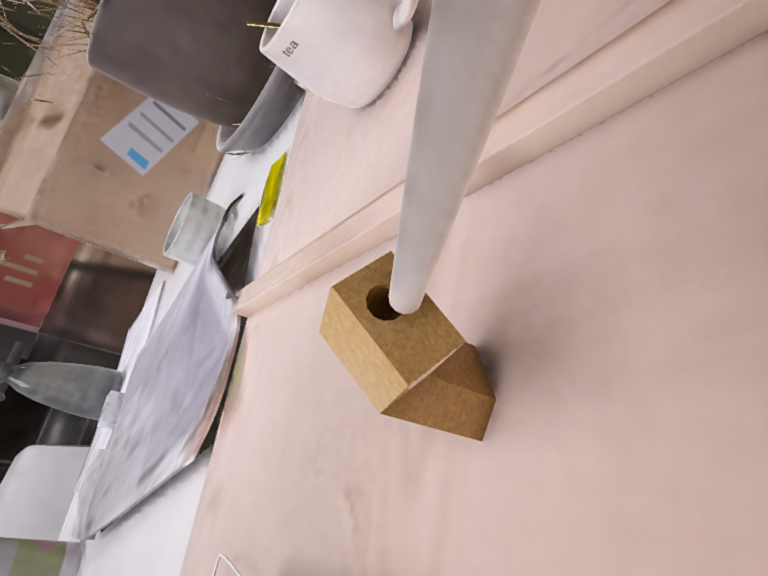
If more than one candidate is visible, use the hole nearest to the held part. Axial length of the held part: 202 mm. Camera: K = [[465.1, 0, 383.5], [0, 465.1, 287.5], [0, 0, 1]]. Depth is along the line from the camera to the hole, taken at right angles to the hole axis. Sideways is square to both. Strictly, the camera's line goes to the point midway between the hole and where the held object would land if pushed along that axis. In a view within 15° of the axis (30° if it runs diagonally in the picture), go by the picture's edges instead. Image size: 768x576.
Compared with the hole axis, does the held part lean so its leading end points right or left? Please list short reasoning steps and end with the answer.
Leading end at (405, 298)
50 mm back along its center line: (445, 150)
If it were straight, that would be at (492, 157)
The difference has a component of 43.9 px left
At about 6.95 px/mm, that's 43.9 / 6.95 = 6.3 mm
Its tail end leans asin(6.3 / 50) = 7° that way, so its leading end points right
=> right
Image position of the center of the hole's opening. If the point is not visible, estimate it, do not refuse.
(385, 302)
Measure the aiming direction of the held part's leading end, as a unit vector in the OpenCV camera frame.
[-0.07, 0.45, 0.89]
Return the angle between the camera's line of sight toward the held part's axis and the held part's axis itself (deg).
26°
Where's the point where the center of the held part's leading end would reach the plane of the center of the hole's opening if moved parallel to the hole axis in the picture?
(401, 304)
